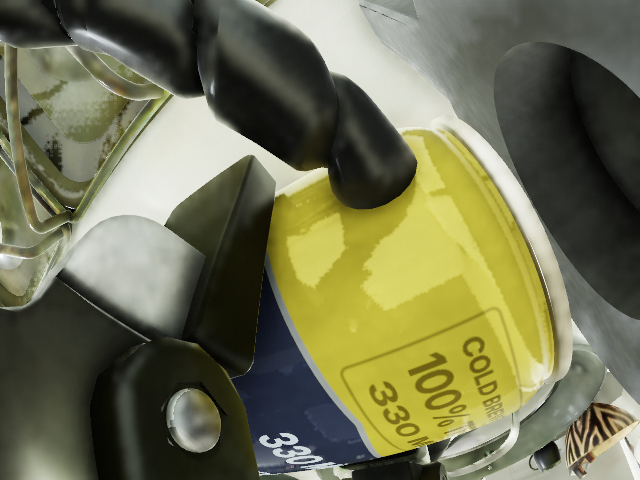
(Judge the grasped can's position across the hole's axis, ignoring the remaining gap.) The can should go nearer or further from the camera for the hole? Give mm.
Nearer, 1.0 mm.

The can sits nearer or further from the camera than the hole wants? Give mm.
Further, 1.0 mm.

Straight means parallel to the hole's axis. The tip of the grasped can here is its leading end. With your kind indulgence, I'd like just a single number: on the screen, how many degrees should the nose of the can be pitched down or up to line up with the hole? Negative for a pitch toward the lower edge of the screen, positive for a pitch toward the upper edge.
+5.2°
